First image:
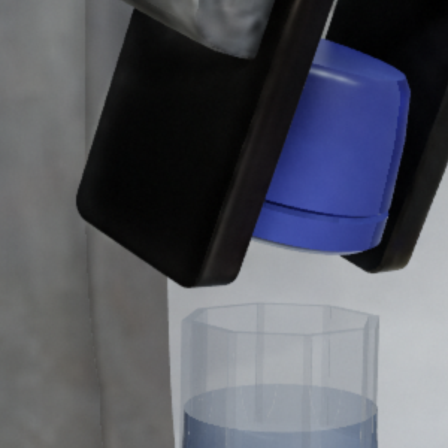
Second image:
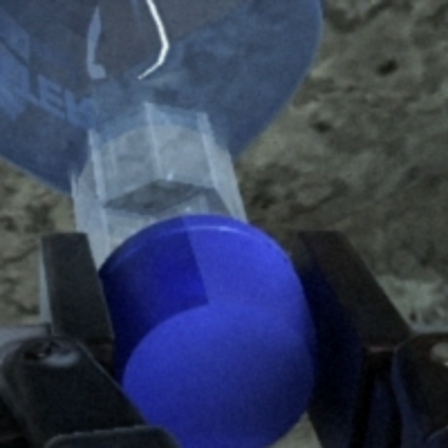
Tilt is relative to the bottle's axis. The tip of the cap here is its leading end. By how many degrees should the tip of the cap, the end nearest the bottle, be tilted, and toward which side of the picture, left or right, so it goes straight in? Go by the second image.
3° to the right
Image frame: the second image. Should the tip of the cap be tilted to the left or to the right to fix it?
The tip should be tilted to the right.
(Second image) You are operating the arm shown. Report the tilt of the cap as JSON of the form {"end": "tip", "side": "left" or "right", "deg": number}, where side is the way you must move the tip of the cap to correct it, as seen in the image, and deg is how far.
{"end": "tip", "side": "right", "deg": 3}
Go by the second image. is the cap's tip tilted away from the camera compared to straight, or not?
yes
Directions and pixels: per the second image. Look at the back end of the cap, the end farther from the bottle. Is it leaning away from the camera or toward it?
Toward it
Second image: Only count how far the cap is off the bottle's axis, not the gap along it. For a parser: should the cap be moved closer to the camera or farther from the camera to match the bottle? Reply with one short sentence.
It should be moved closer to the camera.
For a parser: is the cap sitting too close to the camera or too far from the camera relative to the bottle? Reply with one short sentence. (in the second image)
It is too far from the camera.
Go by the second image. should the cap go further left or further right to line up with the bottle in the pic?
further left
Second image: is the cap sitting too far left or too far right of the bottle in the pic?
too far right
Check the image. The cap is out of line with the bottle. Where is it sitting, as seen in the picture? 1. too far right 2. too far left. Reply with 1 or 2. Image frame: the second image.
1
